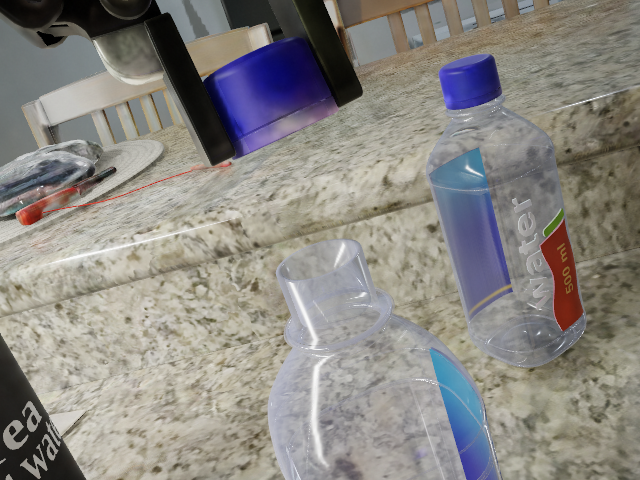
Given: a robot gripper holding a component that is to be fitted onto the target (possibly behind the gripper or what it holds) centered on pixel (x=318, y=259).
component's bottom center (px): [286, 135]
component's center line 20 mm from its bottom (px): [252, 63]
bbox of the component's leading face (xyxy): [233, 110, 339, 160]
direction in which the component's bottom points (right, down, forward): [0.42, 0.89, 0.18]
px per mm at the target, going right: 3.6
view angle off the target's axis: 67°
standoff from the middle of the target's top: 35.5 mm
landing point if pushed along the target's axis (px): [327, 253]
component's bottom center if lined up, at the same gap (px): [276, 140]
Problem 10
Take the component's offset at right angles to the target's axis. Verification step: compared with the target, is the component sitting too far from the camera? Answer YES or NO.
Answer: YES
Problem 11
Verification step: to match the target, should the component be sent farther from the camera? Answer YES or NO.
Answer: NO
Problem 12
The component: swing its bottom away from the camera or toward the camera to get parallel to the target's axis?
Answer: away
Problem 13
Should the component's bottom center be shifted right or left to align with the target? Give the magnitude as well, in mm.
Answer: left, 2.9 mm
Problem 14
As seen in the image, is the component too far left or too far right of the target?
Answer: Too far right
